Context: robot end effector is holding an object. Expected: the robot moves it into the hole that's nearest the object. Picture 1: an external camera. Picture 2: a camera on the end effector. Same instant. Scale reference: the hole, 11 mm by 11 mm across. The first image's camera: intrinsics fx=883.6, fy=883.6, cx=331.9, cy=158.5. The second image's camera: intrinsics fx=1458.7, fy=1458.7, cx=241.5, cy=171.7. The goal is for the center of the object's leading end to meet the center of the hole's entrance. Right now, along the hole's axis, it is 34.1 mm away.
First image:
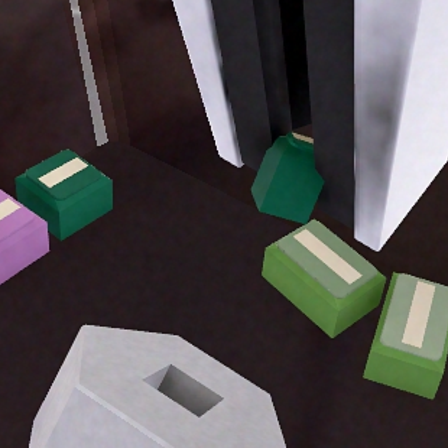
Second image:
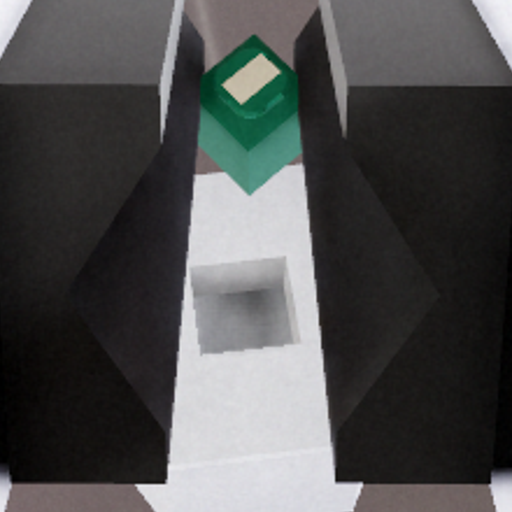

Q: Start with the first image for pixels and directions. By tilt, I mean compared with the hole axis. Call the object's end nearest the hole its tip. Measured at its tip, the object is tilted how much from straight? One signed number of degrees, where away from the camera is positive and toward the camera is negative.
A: +9°
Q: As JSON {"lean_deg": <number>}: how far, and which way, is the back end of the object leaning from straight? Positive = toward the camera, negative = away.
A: {"lean_deg": 9}
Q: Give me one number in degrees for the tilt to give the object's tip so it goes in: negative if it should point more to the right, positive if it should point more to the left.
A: +5°
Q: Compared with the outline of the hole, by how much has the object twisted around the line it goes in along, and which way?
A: Anticlockwise, 35°.
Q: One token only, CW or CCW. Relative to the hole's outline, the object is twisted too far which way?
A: CCW
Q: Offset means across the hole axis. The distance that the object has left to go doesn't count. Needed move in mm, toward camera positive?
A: -1.7 mm
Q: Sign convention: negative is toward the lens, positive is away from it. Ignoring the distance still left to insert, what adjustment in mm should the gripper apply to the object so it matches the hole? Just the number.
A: 1.7
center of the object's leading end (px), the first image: [278, 206]
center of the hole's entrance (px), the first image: [184, 389]
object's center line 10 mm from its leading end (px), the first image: [301, 149]
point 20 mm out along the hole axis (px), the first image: [240, 283]
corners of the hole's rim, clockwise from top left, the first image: [141, 379], [170, 363], [224, 398], [199, 417]
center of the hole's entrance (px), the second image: [244, 304]
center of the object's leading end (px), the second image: [252, 139]
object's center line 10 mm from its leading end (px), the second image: [251, 88]
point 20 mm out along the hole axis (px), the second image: [246, 207]
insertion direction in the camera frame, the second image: [-0.01, 0.55, 0.83]
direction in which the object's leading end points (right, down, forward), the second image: [0.01, 0.40, 0.92]
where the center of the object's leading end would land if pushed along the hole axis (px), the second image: [246, 318]
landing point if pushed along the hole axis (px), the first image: [180, 392]
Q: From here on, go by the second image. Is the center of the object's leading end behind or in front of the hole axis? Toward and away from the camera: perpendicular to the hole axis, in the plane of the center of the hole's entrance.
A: in front
